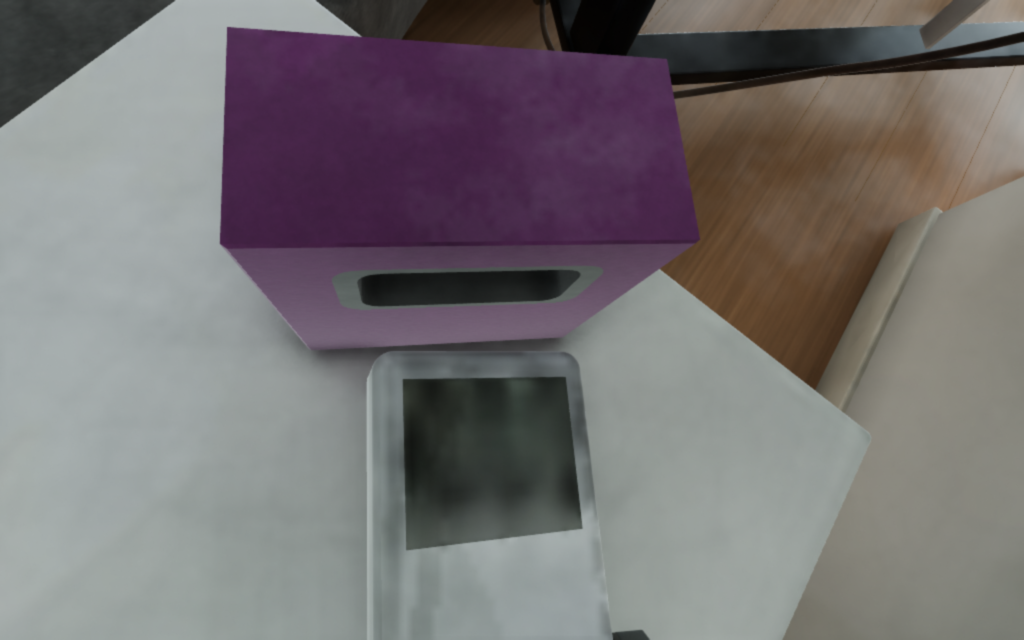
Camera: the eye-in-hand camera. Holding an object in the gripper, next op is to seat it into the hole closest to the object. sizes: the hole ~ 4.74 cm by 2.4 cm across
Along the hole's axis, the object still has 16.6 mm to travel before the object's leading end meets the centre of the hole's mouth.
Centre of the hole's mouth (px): [469, 289]

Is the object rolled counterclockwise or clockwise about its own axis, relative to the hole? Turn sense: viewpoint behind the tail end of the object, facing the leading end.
Clockwise

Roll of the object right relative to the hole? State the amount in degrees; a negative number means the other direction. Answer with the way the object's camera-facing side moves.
+8

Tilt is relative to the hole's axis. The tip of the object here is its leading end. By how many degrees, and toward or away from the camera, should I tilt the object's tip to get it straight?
4 degrees, toward the camera.

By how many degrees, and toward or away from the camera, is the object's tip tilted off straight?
4 degrees, away from the camera.
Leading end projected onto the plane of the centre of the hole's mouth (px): [467, 280]
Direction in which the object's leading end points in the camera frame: [-0.08, -0.95, 0.29]

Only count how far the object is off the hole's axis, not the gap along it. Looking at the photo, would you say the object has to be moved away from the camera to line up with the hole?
Yes

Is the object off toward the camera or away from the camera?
toward the camera

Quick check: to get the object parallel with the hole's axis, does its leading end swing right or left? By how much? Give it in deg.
Left, 1°
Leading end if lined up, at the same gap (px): [475, 362]
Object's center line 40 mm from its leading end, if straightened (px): [489, 567]

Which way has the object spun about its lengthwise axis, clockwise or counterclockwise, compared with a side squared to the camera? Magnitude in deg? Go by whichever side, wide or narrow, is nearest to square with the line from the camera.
Clockwise, 16°
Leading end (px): [473, 357]
